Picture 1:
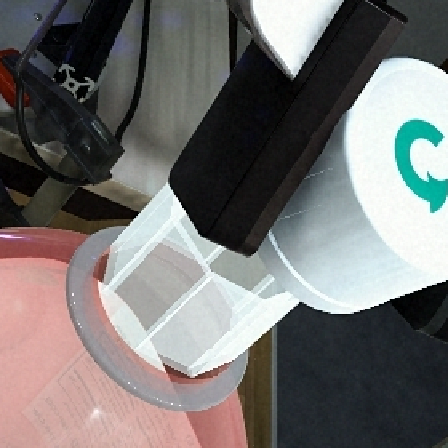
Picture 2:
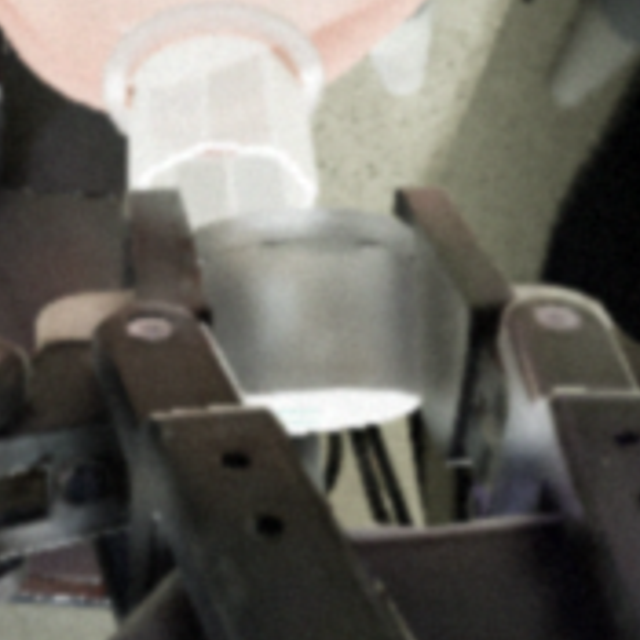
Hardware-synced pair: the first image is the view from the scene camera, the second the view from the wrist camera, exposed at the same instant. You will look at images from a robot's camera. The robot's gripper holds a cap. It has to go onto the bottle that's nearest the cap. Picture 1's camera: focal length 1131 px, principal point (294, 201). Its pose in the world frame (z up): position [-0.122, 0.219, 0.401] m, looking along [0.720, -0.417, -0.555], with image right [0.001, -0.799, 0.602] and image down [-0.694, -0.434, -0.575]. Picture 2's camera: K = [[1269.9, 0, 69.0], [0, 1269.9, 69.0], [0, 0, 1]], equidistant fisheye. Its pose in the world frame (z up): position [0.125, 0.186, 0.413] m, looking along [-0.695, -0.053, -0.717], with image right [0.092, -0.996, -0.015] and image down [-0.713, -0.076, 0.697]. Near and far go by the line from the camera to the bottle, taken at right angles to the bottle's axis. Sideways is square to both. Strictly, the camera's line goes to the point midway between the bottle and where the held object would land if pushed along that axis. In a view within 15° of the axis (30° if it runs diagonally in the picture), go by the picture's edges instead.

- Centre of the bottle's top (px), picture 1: (244, 231)
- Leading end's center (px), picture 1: (325, 208)
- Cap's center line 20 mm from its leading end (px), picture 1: (418, 168)
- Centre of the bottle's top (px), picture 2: (222, 204)
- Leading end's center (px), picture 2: (295, 243)
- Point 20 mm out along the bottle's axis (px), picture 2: (232, 326)
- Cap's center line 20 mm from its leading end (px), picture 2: (304, 392)
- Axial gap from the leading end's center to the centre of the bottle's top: 8.5 mm
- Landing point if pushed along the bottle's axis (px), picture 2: (288, 194)
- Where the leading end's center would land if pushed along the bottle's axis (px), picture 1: (291, 240)

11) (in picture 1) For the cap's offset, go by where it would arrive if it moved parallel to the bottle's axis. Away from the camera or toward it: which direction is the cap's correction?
Toward the camera.

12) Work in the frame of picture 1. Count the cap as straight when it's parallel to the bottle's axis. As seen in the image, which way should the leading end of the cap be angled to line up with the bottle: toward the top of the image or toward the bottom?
bottom

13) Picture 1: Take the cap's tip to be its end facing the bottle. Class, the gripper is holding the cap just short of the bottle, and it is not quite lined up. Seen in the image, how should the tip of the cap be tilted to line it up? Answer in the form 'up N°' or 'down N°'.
down 12.7°

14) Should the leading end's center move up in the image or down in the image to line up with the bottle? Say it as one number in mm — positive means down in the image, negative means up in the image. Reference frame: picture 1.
-5.8

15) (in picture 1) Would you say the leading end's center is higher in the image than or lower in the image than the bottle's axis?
Lower

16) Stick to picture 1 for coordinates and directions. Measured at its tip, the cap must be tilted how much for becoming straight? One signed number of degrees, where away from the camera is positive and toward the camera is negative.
-16.4°

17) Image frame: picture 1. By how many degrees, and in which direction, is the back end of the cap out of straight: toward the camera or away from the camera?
16.4°, toward the camera
